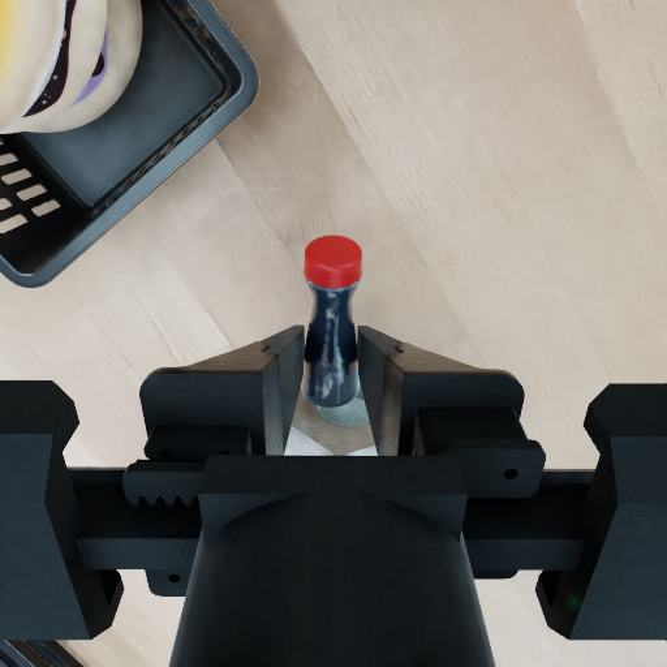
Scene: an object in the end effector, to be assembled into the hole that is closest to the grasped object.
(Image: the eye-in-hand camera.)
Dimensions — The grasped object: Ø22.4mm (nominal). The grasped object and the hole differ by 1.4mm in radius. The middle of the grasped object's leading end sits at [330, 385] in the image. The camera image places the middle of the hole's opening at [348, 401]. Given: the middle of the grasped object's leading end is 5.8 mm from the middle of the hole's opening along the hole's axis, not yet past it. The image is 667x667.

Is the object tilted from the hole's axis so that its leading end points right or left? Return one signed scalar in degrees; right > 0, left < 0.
-1

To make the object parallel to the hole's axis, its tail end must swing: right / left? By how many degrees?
Left, 1°

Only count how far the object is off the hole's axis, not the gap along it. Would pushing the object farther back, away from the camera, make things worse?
Yes

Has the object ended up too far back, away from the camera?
Yes

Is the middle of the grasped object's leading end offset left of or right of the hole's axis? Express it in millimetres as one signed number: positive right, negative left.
-7.4

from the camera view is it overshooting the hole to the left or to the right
to the left

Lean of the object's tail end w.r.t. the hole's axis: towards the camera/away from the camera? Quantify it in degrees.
Towards, 5°

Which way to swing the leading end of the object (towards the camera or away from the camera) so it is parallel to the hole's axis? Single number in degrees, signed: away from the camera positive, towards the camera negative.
-5

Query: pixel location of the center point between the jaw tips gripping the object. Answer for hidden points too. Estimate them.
[330, 331]

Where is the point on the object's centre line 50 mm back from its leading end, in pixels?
[332, 282]

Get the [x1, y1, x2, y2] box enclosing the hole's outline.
[316, 379, 381, 426]

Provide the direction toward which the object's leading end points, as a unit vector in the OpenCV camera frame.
[-0.02, 0.72, 0.69]

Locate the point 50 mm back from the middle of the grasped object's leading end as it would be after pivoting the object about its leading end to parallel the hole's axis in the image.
[330, 275]

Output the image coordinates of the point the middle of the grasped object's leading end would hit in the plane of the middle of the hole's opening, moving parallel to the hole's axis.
[330, 396]
